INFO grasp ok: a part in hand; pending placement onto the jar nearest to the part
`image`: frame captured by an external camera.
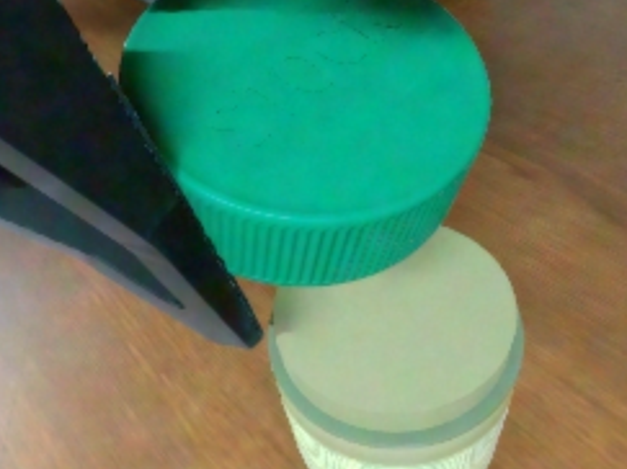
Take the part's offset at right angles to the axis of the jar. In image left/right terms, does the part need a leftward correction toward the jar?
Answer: No

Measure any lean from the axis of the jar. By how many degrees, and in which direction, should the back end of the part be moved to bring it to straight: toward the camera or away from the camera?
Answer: 10.4°, away from the camera

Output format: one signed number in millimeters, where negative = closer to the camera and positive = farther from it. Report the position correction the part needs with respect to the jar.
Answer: -11.4

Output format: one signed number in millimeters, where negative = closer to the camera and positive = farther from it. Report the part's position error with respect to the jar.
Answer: 11.4

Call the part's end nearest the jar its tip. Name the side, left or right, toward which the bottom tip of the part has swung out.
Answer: left
